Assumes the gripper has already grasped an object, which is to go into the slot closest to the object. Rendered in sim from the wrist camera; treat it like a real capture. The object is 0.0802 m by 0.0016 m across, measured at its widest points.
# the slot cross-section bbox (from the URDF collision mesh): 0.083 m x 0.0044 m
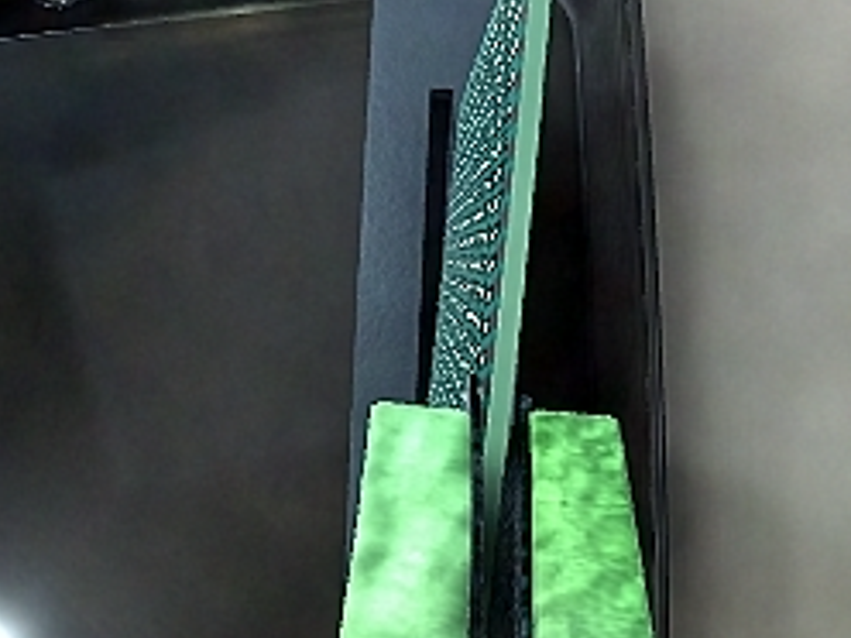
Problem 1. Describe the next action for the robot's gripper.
Turn the object 3° counterclockwise, as seen from its rear end. Move the object 2 mm left and 2 mm up in the image. Then guide it straight in.

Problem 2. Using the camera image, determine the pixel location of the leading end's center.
(440, 325)

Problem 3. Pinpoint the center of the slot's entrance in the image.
(432, 311)

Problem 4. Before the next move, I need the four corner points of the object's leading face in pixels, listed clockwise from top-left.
(459, 108), (467, 109), (422, 536), (413, 535)

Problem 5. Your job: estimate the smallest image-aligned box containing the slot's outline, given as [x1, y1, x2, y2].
[410, 87, 453, 531]

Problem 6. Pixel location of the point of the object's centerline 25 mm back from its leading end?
(446, 334)

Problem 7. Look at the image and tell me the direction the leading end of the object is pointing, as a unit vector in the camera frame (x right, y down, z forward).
[-0.04, 0.19, 0.98]

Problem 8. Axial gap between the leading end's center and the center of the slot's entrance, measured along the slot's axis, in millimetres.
Unclear when looking along the axis: roughly 0 to 5 mm. A look from the side would settle it.

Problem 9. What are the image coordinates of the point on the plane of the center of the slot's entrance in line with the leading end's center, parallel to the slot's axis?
(440, 324)
